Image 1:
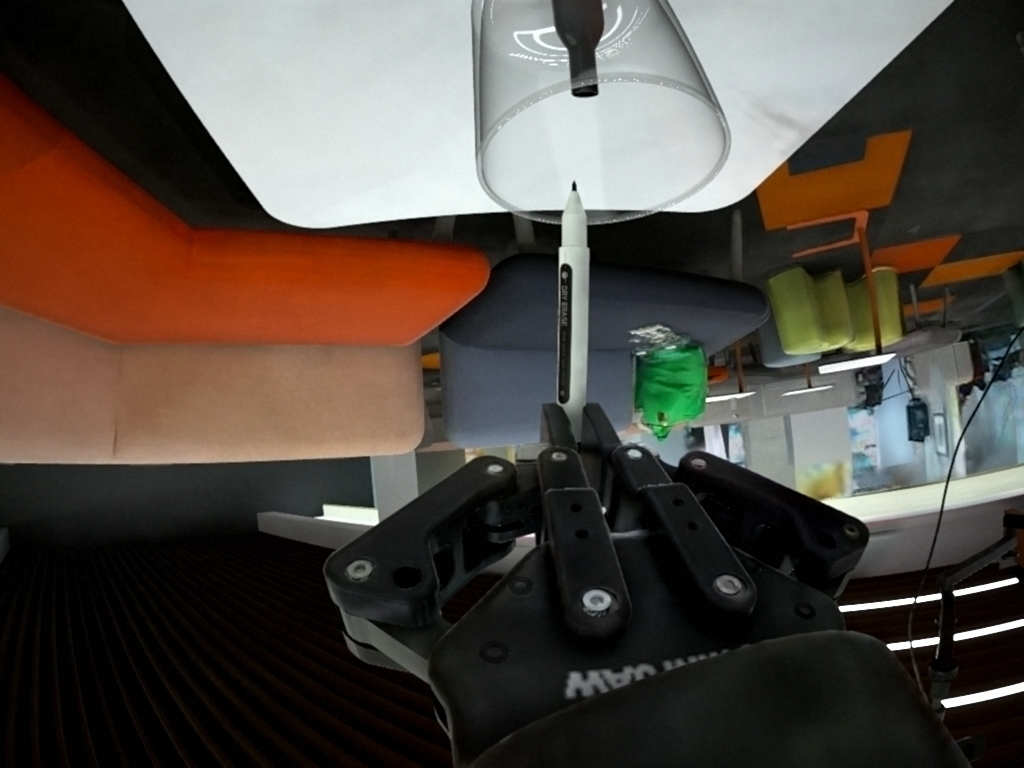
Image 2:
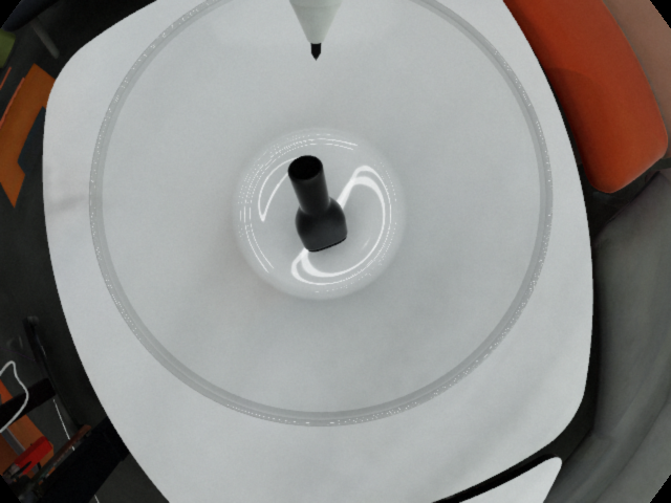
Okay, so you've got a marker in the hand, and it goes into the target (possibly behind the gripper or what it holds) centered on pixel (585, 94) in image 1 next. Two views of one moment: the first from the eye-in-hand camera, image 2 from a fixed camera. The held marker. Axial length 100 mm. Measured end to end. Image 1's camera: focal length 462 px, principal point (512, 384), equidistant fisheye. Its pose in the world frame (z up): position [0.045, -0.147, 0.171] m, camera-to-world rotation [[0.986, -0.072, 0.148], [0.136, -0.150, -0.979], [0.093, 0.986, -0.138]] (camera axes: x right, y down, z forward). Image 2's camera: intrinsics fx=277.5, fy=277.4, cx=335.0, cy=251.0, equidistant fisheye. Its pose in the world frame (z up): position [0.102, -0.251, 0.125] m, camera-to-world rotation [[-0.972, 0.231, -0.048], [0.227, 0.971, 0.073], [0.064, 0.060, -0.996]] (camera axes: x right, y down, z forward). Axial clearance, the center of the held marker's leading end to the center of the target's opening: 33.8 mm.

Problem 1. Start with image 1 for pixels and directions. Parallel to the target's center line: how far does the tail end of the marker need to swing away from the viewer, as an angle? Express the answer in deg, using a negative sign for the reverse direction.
12
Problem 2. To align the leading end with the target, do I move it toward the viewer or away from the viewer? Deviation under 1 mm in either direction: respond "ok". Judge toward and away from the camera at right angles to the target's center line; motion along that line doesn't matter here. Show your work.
Image 1: leading end at (574, 179), target at (585, 94)
Image 2: leading end at (316, 60), target at (304, 167)
Let g be the gap along the axis, d the offset away from image 1's camera, and s the offset to the right in image 1
s ≈ -6.3 mm
In image 1 it looks 31.2 mm out along the axis: 0.97 g + 0.25 d = 31.2
In image 2 it looks 19.8 mm out along the axis: 0.68 g + 0.71 d - 0.2 s = 19.8
Solving: g = 33.8 mm, d = -6.2 mm
=> Away
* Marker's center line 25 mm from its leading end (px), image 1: (574, 245)
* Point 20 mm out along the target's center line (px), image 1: (589, 144)
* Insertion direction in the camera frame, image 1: [-0.07, -0.93, -0.35]
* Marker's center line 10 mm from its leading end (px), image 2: (316, 16)
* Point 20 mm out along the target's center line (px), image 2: (288, 113)
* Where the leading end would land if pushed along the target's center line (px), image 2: (335, 170)
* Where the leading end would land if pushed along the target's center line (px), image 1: (567, 91)
